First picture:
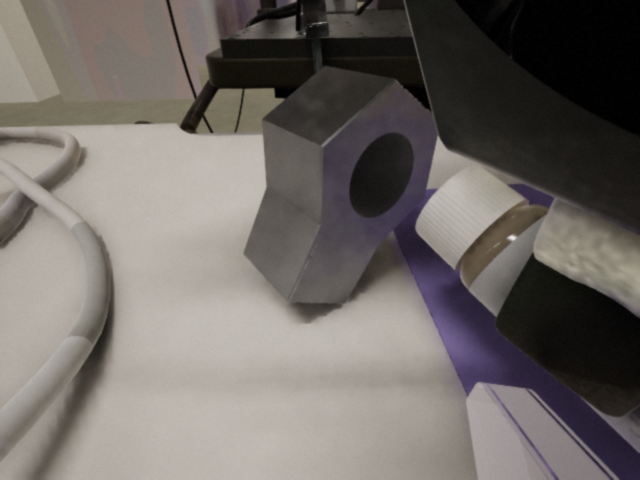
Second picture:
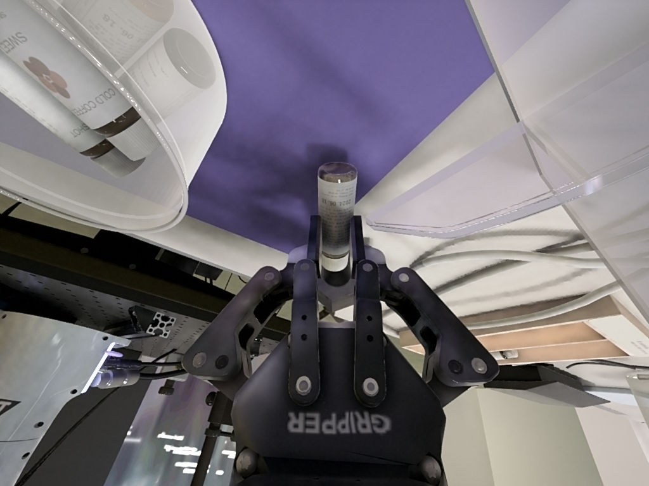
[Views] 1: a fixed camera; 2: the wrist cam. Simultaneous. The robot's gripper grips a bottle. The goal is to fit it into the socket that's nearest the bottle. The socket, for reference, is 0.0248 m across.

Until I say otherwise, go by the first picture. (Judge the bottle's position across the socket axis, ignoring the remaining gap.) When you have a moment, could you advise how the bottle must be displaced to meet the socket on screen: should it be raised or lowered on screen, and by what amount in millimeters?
Lowered, 1.3 mm
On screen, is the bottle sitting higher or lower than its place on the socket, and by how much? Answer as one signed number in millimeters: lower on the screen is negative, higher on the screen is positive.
+1.3 mm
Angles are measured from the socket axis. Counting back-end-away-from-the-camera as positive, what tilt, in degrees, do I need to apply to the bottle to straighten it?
-8.7 degrees
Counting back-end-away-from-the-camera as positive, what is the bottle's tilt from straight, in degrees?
8.7 degrees
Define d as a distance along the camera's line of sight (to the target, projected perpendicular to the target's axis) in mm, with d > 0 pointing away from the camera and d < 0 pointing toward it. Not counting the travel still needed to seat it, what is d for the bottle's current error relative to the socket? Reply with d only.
1.4
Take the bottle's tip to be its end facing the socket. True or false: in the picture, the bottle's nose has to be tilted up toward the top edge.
False
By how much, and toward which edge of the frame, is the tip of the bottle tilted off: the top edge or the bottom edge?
14.2° toward the top edge
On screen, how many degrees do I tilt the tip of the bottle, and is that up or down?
14.2°, down
